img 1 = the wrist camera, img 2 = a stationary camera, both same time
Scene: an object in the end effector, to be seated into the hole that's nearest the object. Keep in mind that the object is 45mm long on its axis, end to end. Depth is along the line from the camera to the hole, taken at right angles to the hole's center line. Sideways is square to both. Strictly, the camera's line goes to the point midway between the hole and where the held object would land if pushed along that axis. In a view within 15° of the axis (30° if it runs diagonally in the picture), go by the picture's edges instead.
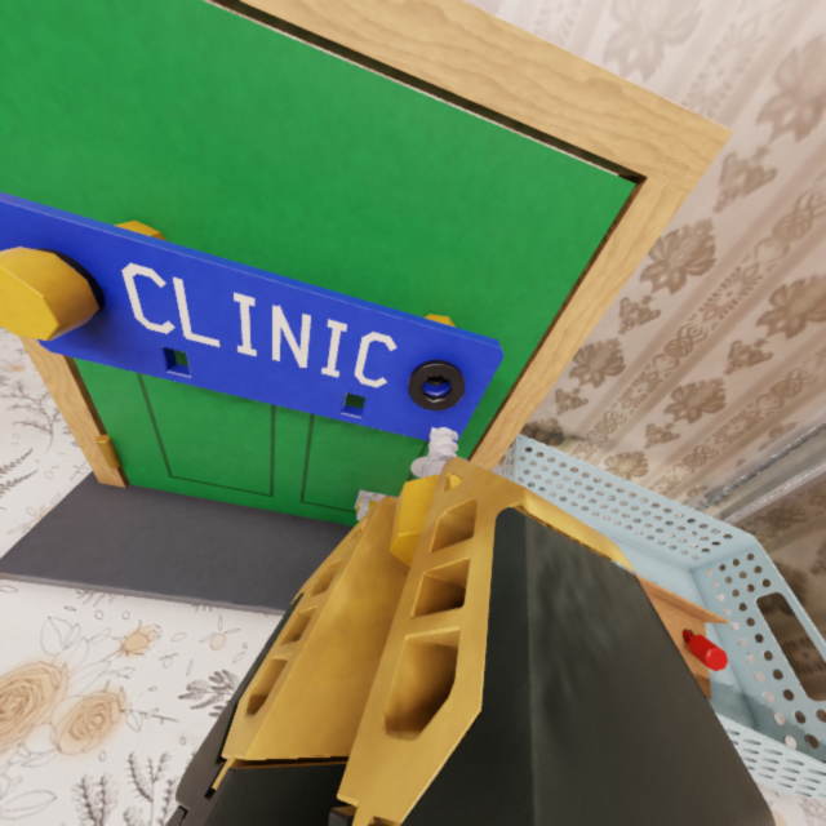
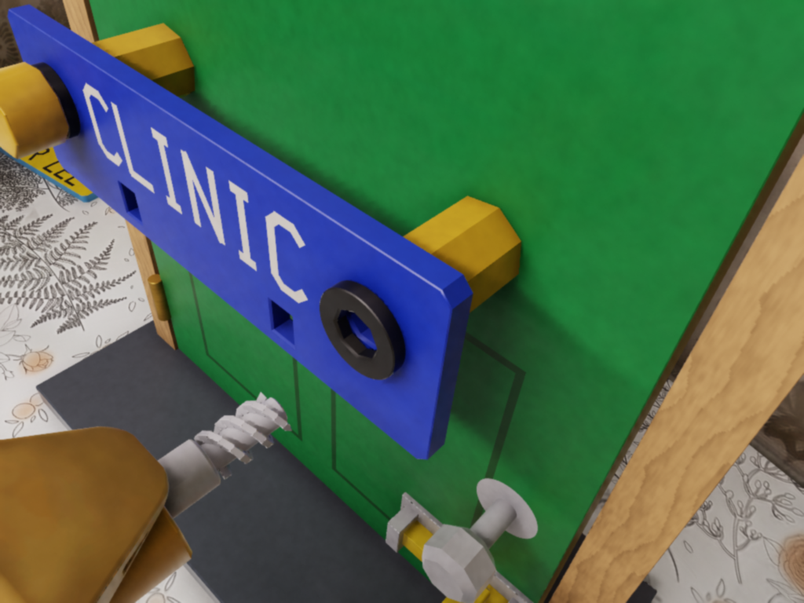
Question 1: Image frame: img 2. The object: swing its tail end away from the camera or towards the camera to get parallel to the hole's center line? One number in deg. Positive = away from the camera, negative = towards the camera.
-5

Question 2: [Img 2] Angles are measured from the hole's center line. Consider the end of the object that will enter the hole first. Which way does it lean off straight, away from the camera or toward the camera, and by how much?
Toward the camera, 5°

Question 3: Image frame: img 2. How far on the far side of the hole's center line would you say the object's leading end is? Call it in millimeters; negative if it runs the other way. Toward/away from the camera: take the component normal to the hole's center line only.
0

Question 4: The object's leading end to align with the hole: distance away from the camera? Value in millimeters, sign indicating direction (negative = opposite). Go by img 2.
0

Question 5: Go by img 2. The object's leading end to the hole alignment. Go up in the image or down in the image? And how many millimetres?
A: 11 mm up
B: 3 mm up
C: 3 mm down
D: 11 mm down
B

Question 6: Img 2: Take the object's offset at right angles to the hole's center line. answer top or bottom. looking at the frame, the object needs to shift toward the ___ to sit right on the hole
top
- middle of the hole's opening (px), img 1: (436, 389)
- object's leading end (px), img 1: (444, 432)
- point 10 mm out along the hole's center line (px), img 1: (437, 403)
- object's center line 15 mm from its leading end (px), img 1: (442, 464)
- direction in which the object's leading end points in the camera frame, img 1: [0.11, -0.67, 0.73]
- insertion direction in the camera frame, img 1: [0.04, -0.64, 0.77]
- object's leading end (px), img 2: (279, 409)
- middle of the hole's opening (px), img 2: (354, 335)
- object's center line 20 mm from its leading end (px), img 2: (192, 470)
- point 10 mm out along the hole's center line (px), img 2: (321, 359)
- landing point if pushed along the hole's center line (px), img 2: (363, 347)
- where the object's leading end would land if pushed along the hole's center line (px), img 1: (441, 393)
